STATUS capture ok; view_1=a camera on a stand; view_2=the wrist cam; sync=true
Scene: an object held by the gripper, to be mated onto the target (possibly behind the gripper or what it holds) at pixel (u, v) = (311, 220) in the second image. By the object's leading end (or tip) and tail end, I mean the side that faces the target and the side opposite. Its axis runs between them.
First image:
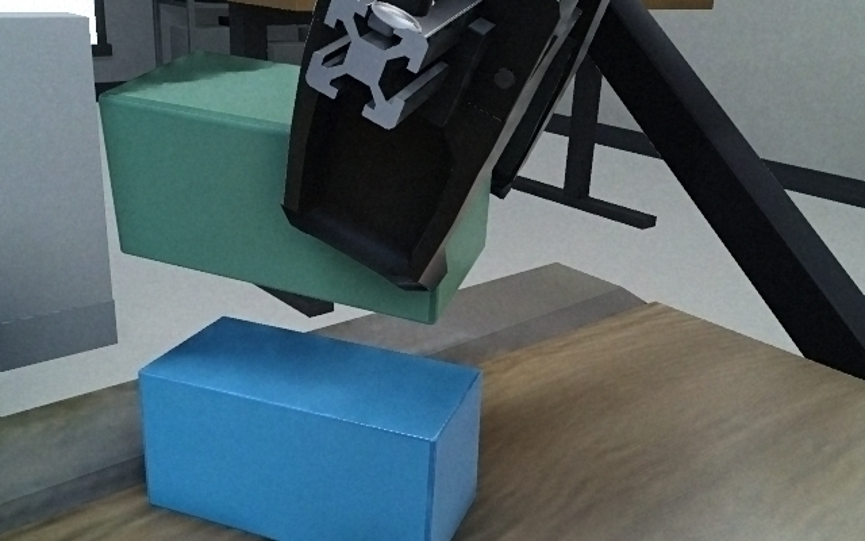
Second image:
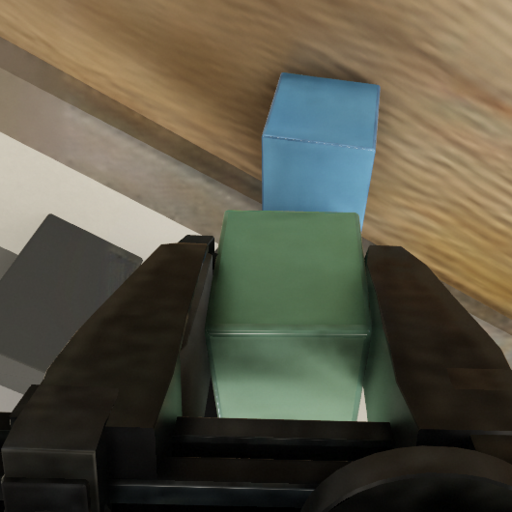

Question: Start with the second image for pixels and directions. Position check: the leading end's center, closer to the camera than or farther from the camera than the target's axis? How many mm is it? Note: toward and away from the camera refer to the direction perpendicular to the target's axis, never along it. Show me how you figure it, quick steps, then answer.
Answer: The second image: leading end at (290, 294), target at (311, 220)
The first image: leading end at (307, 250), target at (314, 369)
Let g be the gap along the axis, d the offset away from the second image's camera, and s the offset to the right in the second image
s ≈ -1.5 mm
In the second image it looks 19.3 mm out along the axis: 0.76 g + 0.65 d = 19.3
In the first image it looks -1.3 mm across the axis (right is positive): -0.85 d - 0.53 s = -1.3
Solving: g = 23.3 mm, d = 2.5 mm
Answer: Farther, 2.5 mm
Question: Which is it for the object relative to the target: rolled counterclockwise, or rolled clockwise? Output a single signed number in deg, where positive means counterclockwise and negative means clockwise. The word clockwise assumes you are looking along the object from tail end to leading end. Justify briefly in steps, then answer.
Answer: Across its leading end, its midline runs from (232, 293) to (349, 295)
Matched to the target, that would run from (232, 292) to (349, 296)
So it's rolled about 2° counterclockwise
Answer: 2
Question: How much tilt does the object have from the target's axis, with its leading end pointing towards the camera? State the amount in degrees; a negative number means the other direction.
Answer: -4
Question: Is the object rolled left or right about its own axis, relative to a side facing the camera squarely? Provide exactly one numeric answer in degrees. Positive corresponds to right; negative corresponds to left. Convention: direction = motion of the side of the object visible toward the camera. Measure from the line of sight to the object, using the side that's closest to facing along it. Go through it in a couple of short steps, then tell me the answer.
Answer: Across its leading end, its midline runs from (232, 293) to (349, 295)
Square to the camera, that would run from (232, 293) to (349, 295)
So it's rolled about 0°
Answer: 0
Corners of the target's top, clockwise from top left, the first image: (133, 370), (223, 314), (486, 368), (434, 442)
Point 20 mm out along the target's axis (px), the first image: (314, 272)
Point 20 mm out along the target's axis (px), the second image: (299, 279)
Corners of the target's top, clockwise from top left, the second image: (259, 133), (378, 150), (352, 289), (261, 273)
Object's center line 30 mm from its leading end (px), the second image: (287, 416)
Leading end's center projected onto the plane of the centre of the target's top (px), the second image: (305, 225)
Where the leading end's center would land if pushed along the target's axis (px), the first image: (307, 363)
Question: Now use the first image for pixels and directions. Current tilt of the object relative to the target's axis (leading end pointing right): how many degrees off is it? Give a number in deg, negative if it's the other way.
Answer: 1
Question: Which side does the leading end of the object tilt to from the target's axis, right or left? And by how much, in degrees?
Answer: Right, 1 degree
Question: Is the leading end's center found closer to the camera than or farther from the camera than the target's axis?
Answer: Farther
